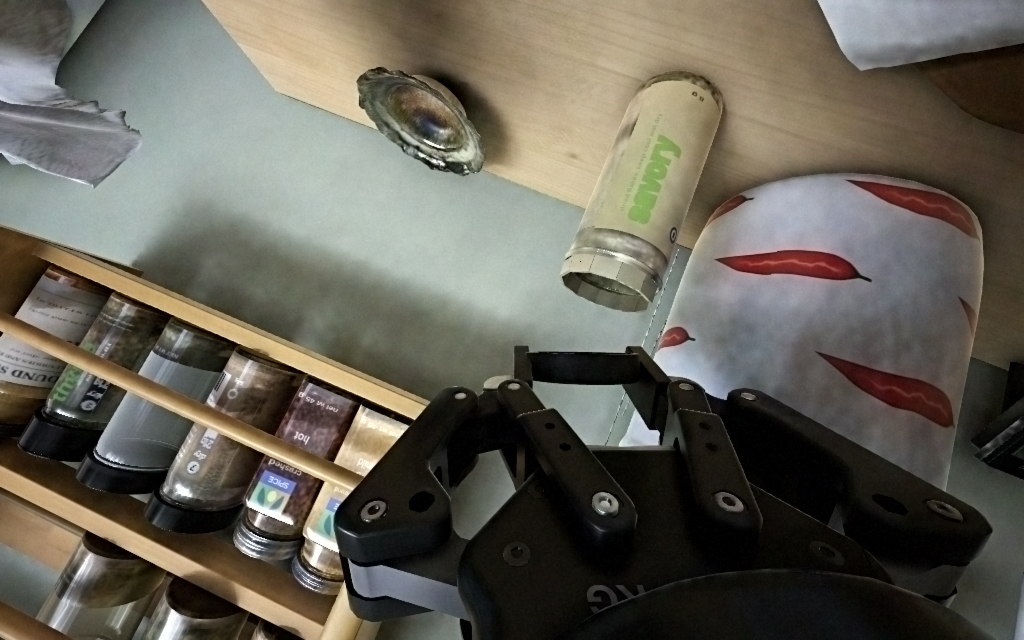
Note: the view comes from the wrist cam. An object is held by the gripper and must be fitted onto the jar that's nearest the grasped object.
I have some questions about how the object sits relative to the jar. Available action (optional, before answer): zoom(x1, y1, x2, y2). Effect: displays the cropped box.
zoom(480, 250, 700, 470)
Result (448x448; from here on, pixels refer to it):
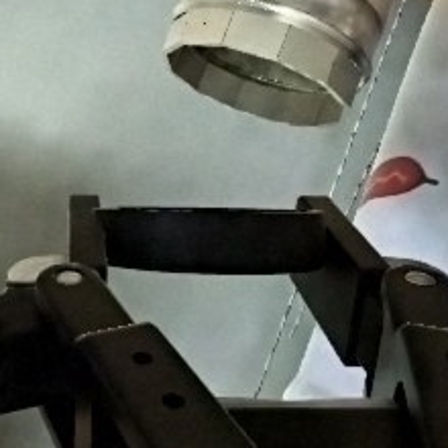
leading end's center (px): (204, 209)
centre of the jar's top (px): (251, 87)
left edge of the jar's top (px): (160, 56)
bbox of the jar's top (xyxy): [161, 41, 349, 128]
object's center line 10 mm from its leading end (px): (204, 254)
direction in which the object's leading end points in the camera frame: [0.01, -1.00, 0.07]
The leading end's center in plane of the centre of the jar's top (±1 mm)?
no
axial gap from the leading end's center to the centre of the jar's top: 30 mm
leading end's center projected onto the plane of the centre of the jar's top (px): (251, 87)
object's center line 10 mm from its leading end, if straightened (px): (188, 251)
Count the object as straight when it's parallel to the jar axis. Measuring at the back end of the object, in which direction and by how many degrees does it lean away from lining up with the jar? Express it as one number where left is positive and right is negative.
-21°
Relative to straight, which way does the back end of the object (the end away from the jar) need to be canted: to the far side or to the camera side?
Camera side
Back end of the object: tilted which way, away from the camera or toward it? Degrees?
Away from the camera, 9°
